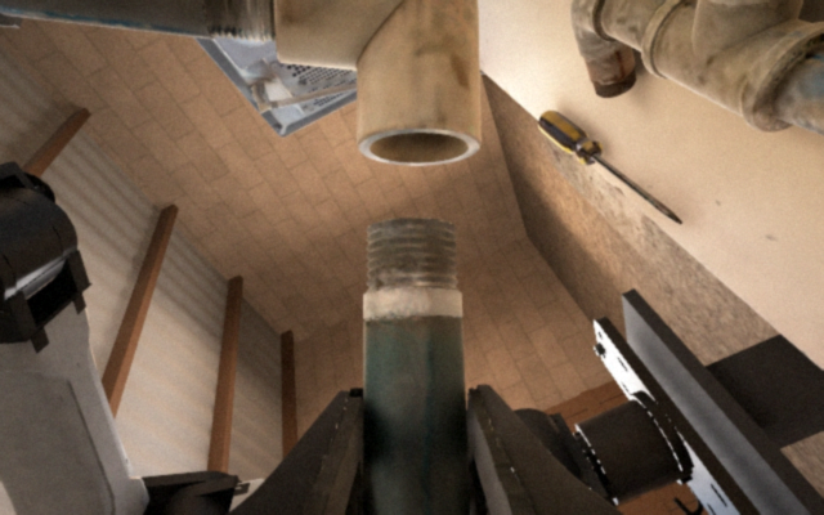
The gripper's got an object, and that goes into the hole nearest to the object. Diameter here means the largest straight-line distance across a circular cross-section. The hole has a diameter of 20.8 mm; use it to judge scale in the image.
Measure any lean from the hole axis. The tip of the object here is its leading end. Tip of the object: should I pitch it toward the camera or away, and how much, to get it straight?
Toward, 7°
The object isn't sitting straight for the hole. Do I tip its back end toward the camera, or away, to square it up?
Away
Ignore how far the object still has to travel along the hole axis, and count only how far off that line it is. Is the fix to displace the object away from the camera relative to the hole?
No
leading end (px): (411, 229)
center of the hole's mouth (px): (418, 149)
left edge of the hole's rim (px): (371, 149)
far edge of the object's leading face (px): (411, 239)
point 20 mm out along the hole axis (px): (419, 238)
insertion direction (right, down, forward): [-0.01, -1.00, 0.07]
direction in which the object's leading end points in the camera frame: [-0.02, -0.98, 0.19]
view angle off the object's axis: 75 degrees
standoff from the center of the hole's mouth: 18 mm
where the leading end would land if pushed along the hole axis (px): (410, 151)
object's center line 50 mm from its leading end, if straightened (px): (413, 460)
